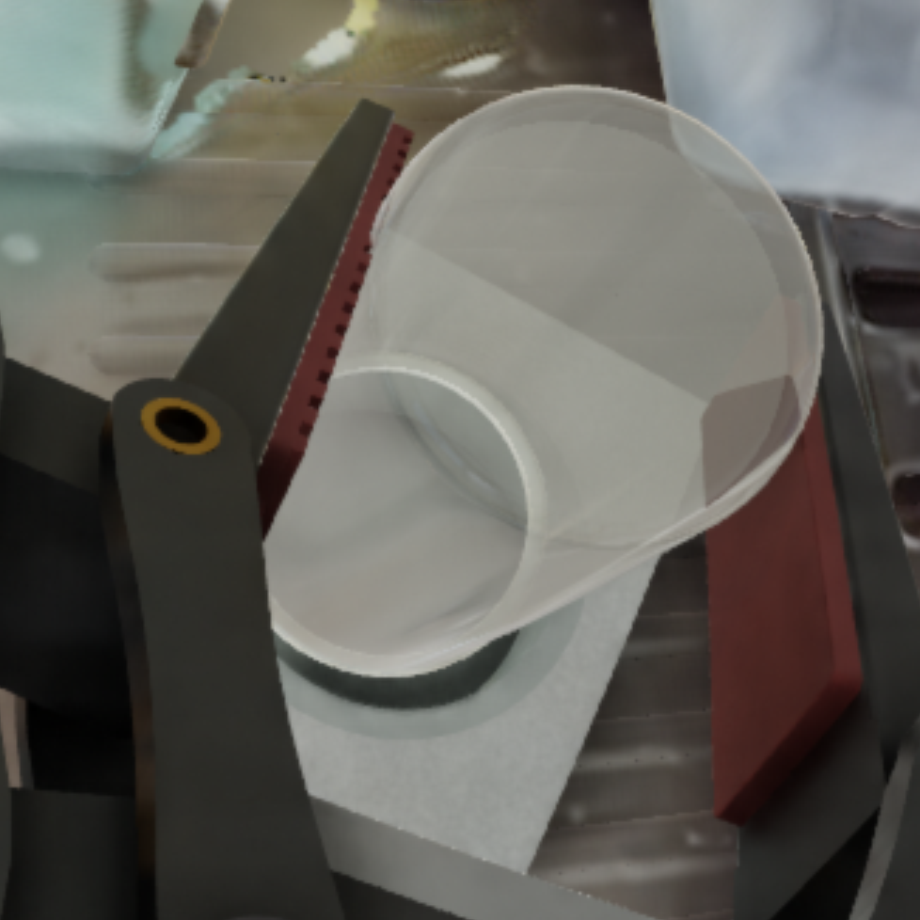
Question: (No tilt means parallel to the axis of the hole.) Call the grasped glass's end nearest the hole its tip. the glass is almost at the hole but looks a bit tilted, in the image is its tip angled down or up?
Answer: its tip is angled up.
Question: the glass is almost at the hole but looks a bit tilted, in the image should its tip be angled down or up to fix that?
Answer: its tip should be angled down.
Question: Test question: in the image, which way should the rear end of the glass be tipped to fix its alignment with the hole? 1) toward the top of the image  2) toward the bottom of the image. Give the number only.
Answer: 1
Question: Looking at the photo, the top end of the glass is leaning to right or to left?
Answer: left
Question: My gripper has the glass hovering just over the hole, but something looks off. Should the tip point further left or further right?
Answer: Further left.
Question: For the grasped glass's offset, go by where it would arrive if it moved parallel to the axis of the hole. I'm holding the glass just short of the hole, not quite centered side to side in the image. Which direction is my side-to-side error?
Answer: Leftward.
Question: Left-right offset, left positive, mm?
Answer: 3.5 mm
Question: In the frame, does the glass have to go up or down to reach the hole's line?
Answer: It has to go down in the frame.
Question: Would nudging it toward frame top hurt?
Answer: Yes
